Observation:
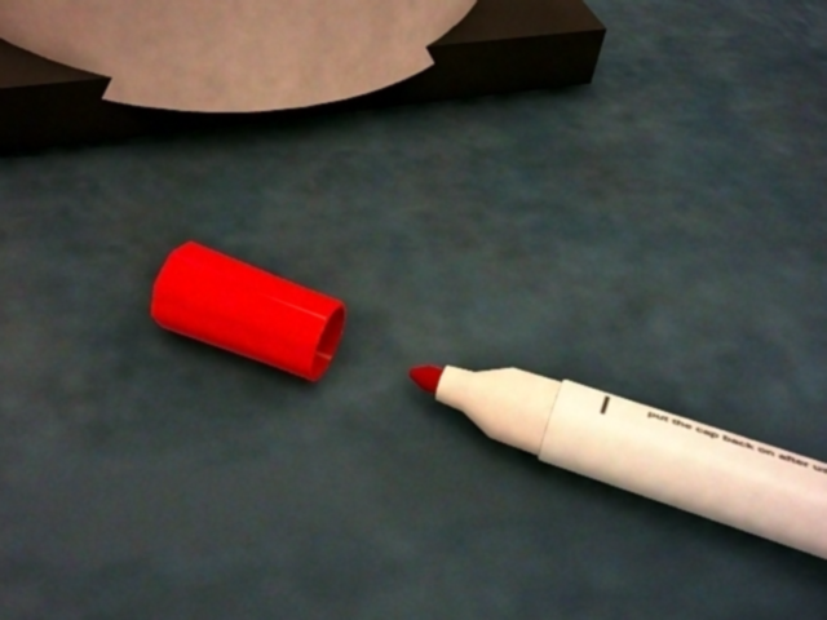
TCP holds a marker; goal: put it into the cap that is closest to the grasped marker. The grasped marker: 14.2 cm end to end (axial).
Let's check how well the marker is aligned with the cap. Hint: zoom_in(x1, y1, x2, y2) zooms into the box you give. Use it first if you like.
zoom_in(270, 270, 590, 590)
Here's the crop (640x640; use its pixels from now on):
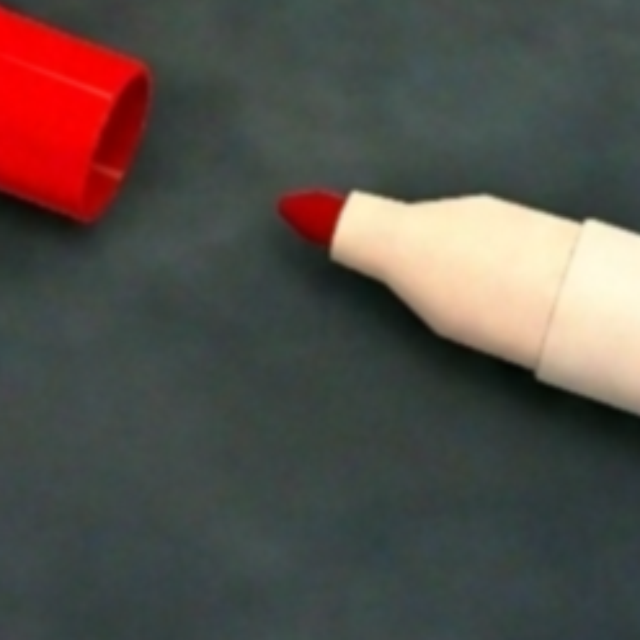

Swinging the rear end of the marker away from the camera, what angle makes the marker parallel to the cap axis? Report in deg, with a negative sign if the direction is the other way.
4

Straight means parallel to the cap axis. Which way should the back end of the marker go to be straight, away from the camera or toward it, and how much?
Away from the camera, 4 degrees.

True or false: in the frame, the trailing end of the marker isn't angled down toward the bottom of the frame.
True

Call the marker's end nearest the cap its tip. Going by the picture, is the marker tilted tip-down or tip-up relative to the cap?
tip-down

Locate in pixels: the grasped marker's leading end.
(281, 204)

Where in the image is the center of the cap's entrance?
(117, 144)

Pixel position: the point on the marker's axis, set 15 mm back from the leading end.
(439, 257)

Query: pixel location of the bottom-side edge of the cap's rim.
(90, 213)

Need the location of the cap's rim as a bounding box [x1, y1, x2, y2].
[85, 75, 147, 213]

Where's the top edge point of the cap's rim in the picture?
(143, 75)

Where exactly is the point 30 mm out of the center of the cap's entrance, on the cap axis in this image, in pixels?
(426, 261)

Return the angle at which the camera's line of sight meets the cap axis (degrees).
76

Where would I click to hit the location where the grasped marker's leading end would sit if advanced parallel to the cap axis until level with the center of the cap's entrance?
(117, 142)

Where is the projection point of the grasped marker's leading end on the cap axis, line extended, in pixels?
(280, 205)
